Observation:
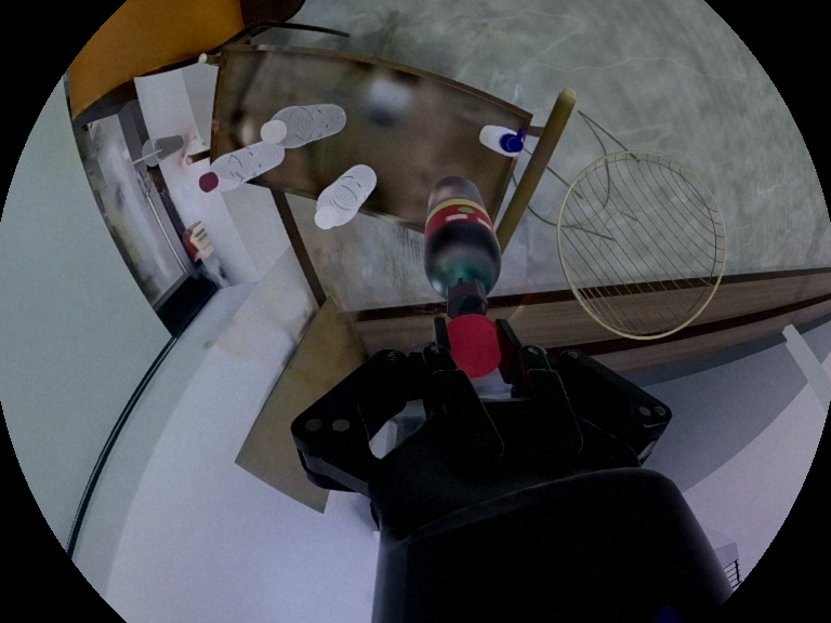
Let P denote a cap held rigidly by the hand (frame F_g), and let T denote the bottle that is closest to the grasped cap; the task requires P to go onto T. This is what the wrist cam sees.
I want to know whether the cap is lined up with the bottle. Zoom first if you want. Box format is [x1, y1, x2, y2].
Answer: [420, 280, 540, 400]
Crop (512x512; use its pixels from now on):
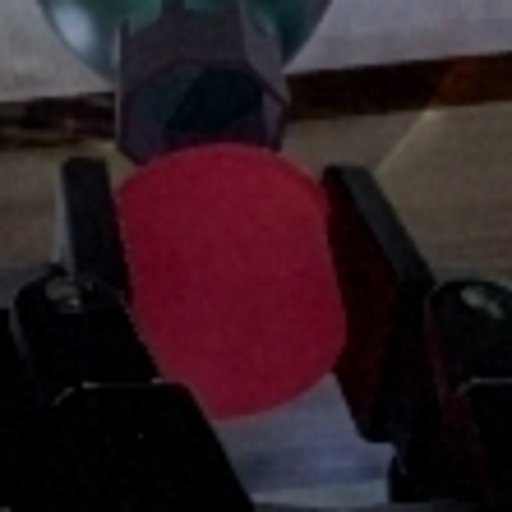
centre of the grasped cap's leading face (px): x=212, y=235
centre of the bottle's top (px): x=201, y=127
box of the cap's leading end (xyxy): [91, 141, 331, 317]
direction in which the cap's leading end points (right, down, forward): [0.03, -0.63, 0.77]
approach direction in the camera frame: [0.07, -0.64, 0.77]
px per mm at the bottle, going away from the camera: 5.4
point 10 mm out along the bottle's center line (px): x=206, y=173
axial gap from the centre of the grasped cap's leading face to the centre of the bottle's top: 17.1 mm
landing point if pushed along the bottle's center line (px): x=204, y=153
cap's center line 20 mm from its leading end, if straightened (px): x=223, y=347
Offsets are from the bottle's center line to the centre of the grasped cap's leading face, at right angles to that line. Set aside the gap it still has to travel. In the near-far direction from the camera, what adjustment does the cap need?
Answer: Move it nearer the camera.
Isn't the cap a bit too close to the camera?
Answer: No
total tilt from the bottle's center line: 2 degrees
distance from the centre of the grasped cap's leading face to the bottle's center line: 4.9 mm
